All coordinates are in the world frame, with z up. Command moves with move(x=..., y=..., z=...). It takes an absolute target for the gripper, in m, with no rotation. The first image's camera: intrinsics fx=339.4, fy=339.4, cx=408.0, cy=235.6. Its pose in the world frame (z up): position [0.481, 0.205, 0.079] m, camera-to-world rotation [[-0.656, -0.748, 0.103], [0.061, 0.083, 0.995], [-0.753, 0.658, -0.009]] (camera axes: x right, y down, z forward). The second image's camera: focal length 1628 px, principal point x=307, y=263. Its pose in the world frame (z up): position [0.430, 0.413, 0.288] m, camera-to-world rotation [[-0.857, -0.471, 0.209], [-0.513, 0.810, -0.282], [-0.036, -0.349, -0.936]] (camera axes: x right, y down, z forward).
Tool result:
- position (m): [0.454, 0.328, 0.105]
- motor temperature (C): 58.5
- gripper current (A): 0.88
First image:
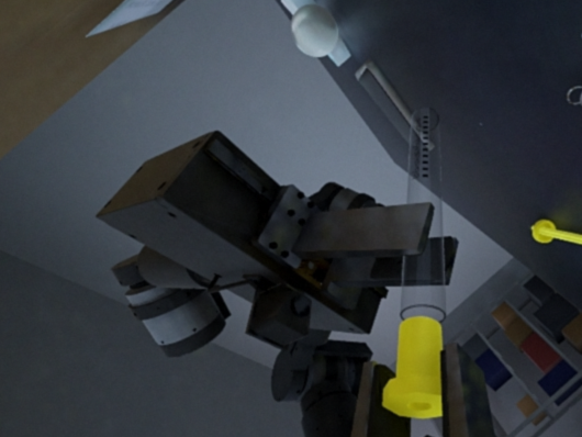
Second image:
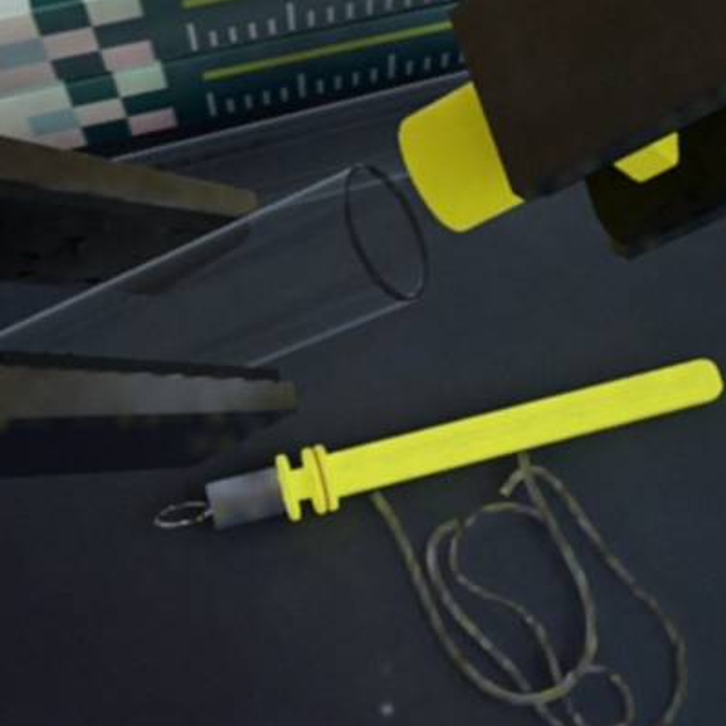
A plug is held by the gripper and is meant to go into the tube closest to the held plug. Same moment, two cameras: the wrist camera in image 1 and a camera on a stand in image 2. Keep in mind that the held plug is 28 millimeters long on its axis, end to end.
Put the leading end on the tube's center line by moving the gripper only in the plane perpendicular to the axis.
move(x=0.451, y=0.333, z=0.106)
